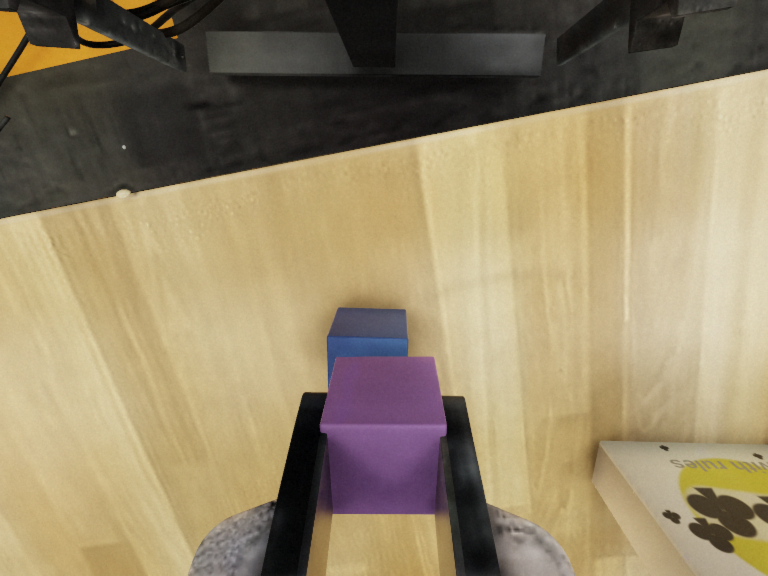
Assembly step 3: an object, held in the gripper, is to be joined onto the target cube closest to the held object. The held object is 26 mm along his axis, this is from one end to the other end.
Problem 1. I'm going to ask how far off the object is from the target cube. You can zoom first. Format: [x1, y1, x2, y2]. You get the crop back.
[230, 190, 530, 490]
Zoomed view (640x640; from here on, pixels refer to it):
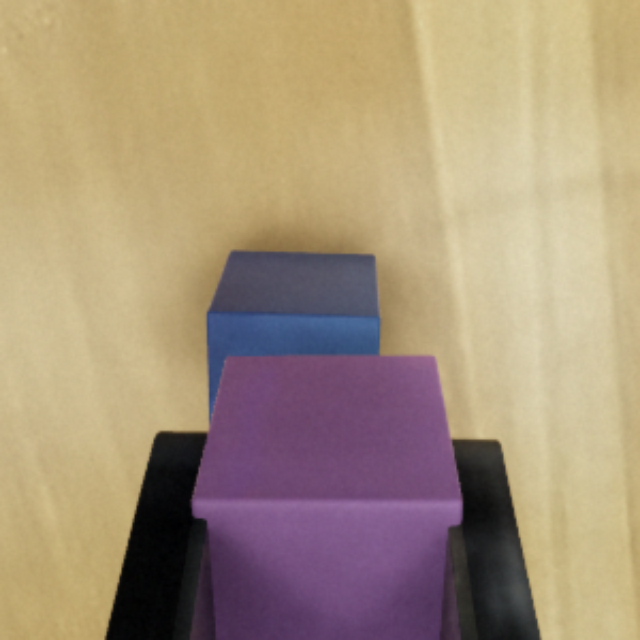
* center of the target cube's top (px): x=292, y=392
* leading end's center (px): x=332, y=439
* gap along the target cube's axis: 19 mm
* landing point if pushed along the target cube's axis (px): x=334, y=366
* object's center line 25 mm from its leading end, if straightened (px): x=326, y=585
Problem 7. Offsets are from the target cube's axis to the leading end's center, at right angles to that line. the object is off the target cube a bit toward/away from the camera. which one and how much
toward, 5 mm
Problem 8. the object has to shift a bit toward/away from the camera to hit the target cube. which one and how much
away, 5 mm
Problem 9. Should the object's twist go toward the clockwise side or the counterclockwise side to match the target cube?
clockwise
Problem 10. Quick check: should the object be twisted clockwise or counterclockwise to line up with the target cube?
clockwise
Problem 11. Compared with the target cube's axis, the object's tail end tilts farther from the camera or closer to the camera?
farther
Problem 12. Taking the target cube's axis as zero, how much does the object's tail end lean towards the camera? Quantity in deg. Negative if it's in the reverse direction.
-4
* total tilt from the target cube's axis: 4 degrees
